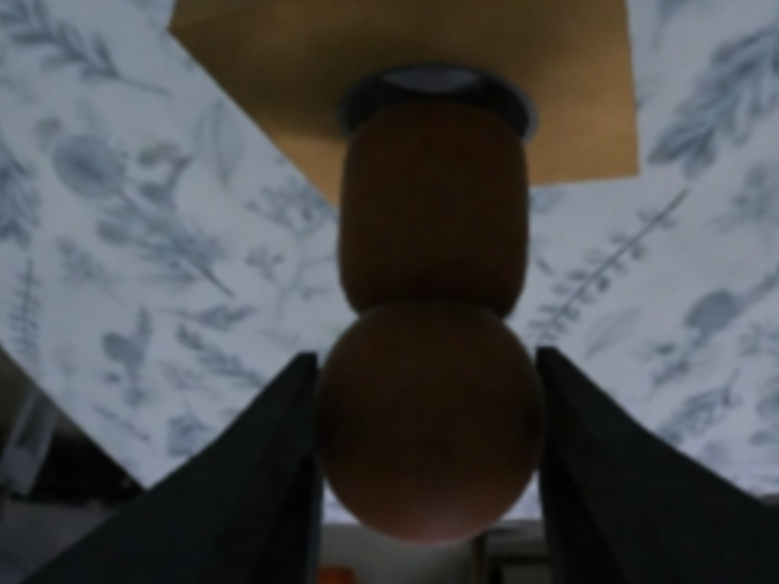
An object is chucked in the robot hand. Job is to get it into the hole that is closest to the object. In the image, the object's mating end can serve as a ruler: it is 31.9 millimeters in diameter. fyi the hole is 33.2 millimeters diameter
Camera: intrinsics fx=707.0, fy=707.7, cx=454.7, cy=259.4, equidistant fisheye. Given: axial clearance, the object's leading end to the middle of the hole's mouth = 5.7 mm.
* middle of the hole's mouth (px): (437, 123)
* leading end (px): (436, 144)
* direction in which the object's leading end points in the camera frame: [0.02, -0.93, 0.36]
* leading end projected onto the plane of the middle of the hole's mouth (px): (437, 117)
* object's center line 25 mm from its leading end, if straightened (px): (431, 279)

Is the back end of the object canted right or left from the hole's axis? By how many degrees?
0°

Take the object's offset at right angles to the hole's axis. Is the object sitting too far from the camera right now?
No
